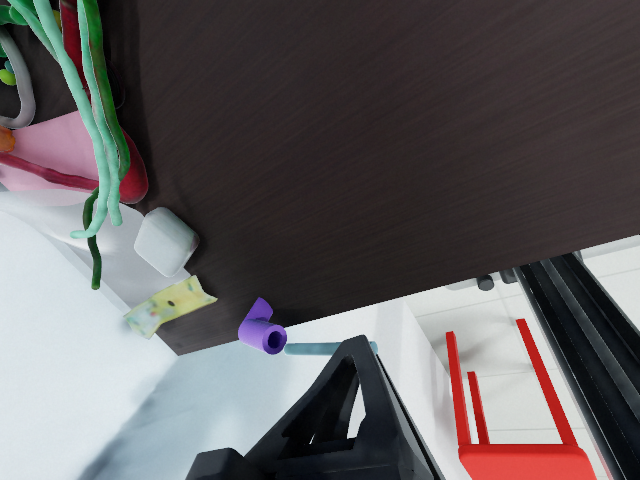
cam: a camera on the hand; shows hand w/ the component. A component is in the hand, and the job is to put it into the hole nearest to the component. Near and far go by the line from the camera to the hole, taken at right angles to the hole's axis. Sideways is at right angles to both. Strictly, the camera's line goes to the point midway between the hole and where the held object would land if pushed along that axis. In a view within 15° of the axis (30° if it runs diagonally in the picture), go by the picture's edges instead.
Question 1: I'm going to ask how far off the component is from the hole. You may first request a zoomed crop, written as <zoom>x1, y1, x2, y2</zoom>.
<zoom>230, 290, 330, 390</zoom>
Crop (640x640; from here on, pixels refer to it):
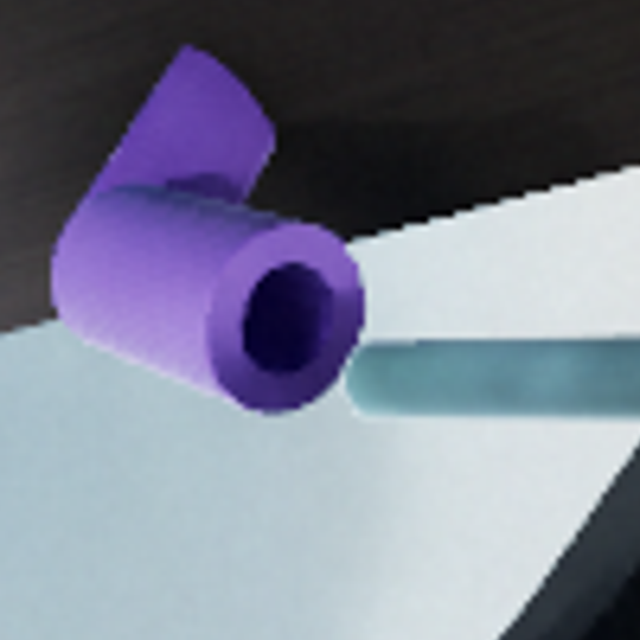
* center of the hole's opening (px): (288, 318)
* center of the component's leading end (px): (369, 379)
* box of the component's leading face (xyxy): [342, 341, 396, 418]
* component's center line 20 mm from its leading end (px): (505, 378)
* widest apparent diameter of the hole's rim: 116 px
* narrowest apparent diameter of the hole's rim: 90 px
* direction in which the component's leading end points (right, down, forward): [-0.74, 0.24, 0.63]
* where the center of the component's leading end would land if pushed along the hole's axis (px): (317, 361)
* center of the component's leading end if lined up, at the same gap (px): (339, 335)
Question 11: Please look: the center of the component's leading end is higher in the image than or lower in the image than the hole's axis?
lower
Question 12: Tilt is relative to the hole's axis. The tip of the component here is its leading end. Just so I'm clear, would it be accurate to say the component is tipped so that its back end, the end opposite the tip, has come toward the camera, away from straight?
No
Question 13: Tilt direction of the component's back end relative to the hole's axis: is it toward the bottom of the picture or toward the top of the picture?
up
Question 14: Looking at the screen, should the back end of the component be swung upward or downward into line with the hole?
downward
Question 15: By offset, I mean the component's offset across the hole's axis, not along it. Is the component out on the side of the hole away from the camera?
Yes
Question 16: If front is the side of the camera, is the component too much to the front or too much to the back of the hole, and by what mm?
Too much to the back, 5.3 mm.
